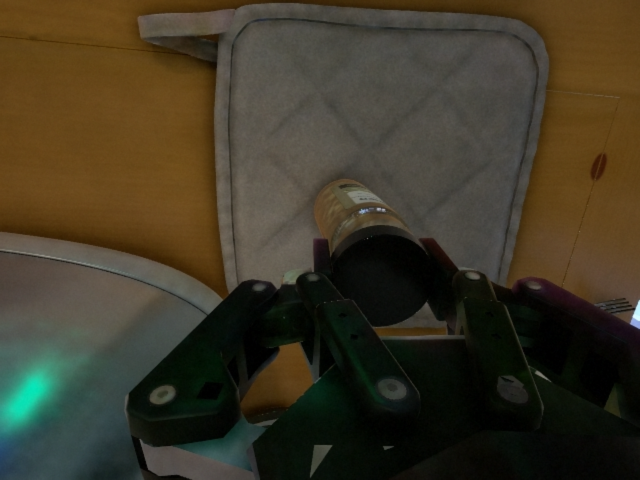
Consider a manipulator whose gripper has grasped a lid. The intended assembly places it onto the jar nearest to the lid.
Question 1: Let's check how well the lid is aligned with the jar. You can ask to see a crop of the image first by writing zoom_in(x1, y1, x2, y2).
zoom_in(280, 200, 450, 370)
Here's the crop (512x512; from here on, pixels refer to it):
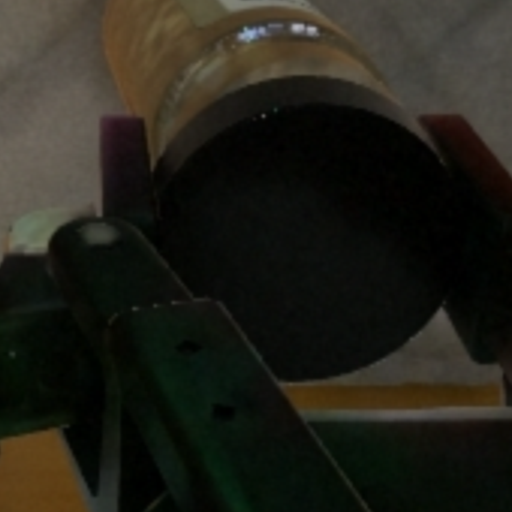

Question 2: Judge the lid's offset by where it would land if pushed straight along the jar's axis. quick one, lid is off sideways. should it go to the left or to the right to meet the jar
to the right

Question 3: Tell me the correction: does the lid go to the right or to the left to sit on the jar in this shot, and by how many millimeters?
To the right, 2 millimeters

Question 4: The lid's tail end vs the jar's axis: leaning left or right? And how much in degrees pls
Left, 6°

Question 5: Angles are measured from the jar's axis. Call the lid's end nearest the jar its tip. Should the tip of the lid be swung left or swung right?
It should be swung left.

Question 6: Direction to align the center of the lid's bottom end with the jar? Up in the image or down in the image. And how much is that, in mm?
Up, 4 mm

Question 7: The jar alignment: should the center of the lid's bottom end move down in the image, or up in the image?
Up

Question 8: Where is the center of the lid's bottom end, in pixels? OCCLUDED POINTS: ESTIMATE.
(293, 215)

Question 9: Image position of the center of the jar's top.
(298, 174)

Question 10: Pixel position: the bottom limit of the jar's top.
(291, 283)

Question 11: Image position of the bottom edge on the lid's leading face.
(284, 342)

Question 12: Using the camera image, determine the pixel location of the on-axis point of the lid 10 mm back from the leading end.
(306, 250)

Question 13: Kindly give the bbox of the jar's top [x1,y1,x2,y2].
[179, 58, 414, 282]

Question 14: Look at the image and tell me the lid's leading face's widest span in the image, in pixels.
305 px

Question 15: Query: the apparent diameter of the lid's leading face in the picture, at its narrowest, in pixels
264 px

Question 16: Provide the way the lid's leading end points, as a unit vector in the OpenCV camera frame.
[-0.02, -0.39, 0.92]

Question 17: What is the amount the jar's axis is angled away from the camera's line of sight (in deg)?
28°

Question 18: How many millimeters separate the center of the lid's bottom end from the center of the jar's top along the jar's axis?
5 mm

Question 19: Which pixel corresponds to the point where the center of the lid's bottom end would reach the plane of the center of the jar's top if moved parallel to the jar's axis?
(283, 199)

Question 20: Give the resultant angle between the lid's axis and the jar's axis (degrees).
7°
